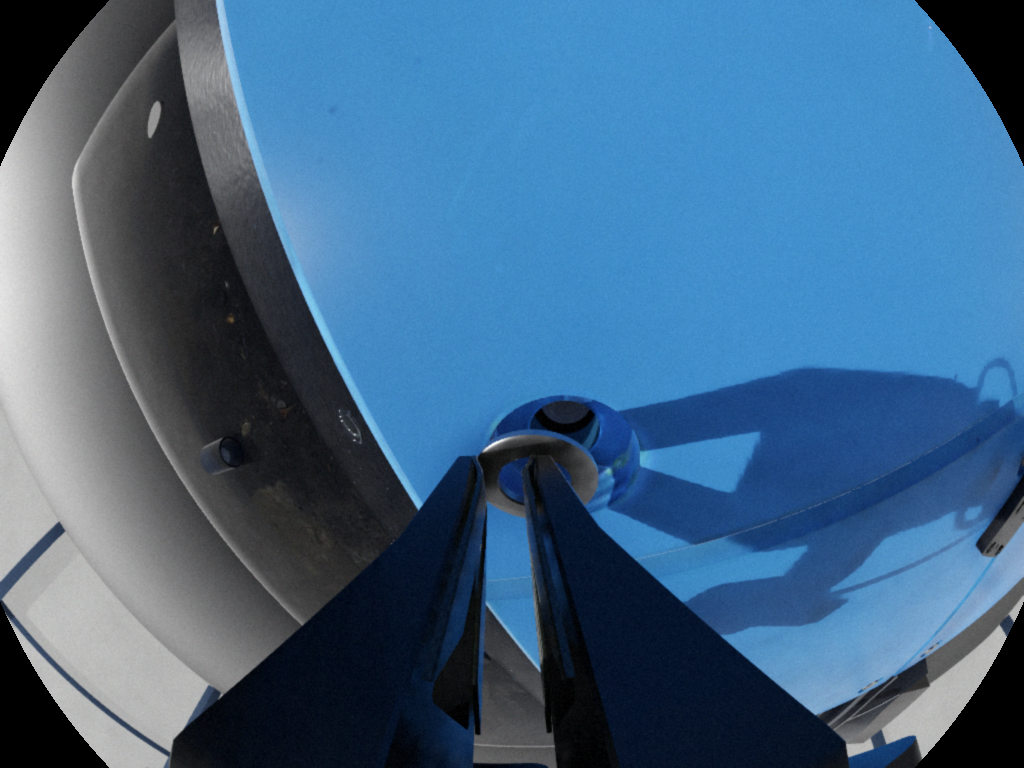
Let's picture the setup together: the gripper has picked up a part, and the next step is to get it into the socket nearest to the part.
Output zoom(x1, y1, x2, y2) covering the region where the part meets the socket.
zoom(350, 300, 740, 690)
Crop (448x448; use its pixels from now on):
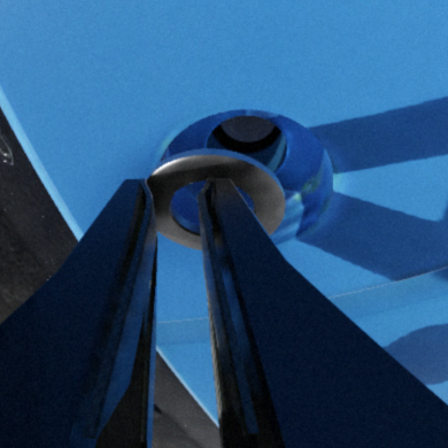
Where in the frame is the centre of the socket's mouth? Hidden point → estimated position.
(246, 188)
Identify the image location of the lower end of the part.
(213, 201)
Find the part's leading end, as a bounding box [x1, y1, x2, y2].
[142, 147, 285, 244]
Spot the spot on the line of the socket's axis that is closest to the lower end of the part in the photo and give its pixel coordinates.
(245, 210)
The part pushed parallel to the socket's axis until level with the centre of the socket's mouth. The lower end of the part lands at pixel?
(215, 180)
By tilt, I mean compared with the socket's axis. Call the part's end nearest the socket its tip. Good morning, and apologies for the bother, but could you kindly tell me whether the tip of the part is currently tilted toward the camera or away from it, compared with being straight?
Toward
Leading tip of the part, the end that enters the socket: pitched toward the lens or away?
Toward the lens
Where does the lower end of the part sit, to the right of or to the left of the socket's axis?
left
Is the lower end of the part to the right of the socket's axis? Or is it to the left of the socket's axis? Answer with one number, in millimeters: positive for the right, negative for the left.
-7
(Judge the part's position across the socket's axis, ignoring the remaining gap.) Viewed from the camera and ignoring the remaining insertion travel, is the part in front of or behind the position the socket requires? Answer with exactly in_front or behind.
in_front
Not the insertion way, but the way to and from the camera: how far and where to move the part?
2 mm farther from the camera
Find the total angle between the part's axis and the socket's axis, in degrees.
8°
